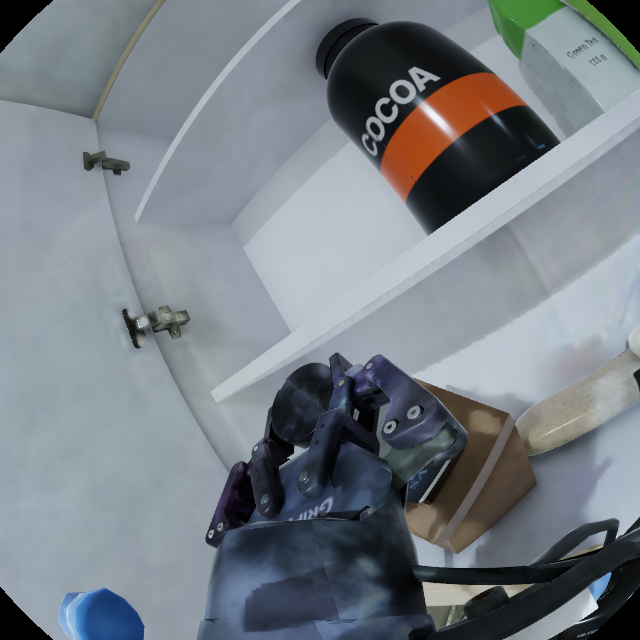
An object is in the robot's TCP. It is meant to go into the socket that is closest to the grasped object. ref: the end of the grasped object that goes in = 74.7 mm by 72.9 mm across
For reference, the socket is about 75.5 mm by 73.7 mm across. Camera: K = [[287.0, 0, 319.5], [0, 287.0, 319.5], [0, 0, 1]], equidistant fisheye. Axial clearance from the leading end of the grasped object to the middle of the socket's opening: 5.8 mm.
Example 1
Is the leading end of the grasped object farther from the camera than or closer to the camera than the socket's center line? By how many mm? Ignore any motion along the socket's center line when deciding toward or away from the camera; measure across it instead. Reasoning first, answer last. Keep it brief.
Leading end at (415, 457), socket at (420, 459)
Gap along the axis ≈ 5.8 mm
Pushed straight in, it lands at (417, 458)
Its miss has a component of 3.5 px farther from the camera
Scale that way ≈ 0.83 px/mm
Offset = 3.5 / 0.83 = 4.2 mm
Answer: Farther, 4.2 mm

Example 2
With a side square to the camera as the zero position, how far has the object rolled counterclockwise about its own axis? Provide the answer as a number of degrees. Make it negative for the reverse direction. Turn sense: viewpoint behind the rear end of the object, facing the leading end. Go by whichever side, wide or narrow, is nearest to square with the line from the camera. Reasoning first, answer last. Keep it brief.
Across its leading end, its midline runs from (395, 486) to (433, 428)
Square to the camera, that would run from (398, 487) to (431, 427)
So it's rolled about 5° clockwise
Answer: -5

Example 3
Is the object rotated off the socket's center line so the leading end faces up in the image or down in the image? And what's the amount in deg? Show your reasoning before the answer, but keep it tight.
Leading end at (415, 457)
50 mm back along its center line: (393, 446)
If it were straight, that would be at (391, 449)
The difference has a component of 3.3 px up in the image
At about 1.09 px/mm, that's 3.3 / 1.09 = 3.0 mm
Its rear end leans asin(3.0 / 50) = 3° that way, so its leading end points down in the image
Answer: Down, 3°

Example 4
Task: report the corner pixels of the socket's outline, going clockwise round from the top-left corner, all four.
(411, 415), (467, 442), (429, 507), (378, 471)

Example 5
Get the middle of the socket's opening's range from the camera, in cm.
31.6 cm

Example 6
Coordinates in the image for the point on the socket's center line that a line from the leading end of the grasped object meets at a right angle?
(418, 458)
